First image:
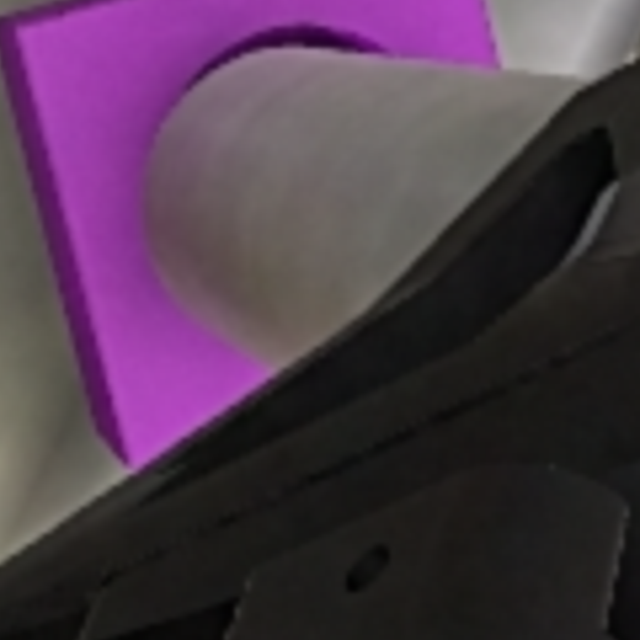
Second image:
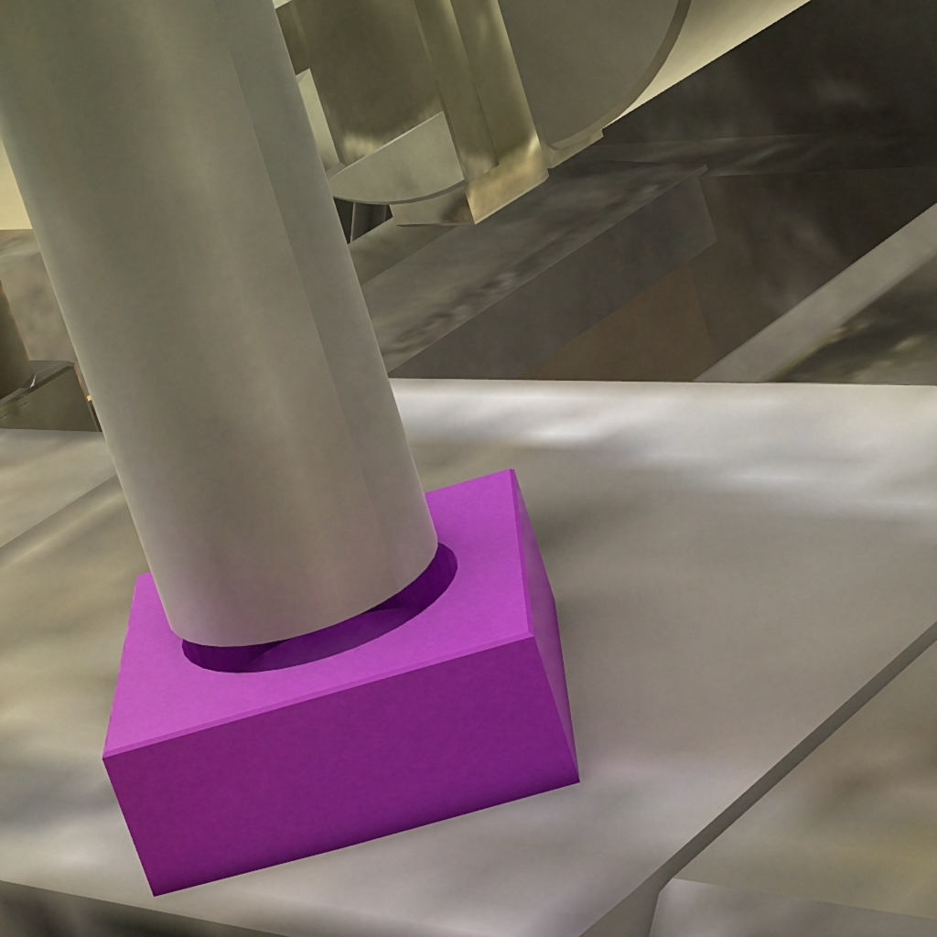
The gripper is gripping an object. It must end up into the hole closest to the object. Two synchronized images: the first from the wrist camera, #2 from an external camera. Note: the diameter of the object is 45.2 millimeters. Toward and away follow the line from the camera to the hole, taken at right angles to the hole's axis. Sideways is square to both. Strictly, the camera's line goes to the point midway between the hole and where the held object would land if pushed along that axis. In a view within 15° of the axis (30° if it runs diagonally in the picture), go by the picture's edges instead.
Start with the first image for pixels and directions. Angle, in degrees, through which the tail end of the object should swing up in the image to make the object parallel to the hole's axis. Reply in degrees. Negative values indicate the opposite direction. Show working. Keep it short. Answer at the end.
Leading end at [289, 199]
50 mm back along its center line: [406, 239]
If it were straight, that would be at [403, 246]
The difference has a component of 7.8 px up in the image
At about 8.01 px/mm, that's 7.8 / 8.01 = 1.0 mm
Its tail end leans asin(1.0 / 50) = 1° that way, so its leading end points down in the image
Answer: -1

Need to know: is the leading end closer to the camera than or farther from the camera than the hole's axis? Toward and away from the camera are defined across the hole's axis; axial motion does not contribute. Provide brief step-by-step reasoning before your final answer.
The first image: leading end at [289, 199], hole at [304, 176]
The second image: leading end at [302, 578], hole at [319, 602]
Let g be the gap along the axis, d the offset away from the first image's camera, and s the offset downward in the first image
s ≈ 3.9 mm
In the first image it looks -0.9 mm out along the axis: 0.31 g + 0.95 d - 0.02 s = -0.9
In the second image it looks 4.6 mm out along the axis: 0.93 g - 0.25 d + 0.26 s = 4.6
Solving: g = 3.3 mm, d = -2.0 mm
Answer: Closer

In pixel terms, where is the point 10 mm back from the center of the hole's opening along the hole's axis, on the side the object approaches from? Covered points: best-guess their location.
[324, 184]

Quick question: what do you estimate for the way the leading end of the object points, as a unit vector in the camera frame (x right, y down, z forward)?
[-0.33, 0.06, 0.94]

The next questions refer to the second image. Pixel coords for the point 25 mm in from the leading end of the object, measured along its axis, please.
[257, 438]

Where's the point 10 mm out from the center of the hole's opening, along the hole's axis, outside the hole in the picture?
[300, 547]

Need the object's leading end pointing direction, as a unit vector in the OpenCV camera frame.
[0.27, 0.90, 0.35]

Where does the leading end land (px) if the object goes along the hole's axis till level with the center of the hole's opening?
[308, 596]

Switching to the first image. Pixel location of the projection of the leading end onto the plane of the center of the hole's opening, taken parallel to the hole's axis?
[283, 196]

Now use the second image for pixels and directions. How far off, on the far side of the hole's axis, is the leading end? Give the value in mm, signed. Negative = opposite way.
+4.1

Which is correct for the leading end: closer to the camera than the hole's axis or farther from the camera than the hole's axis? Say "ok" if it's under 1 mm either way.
Farther
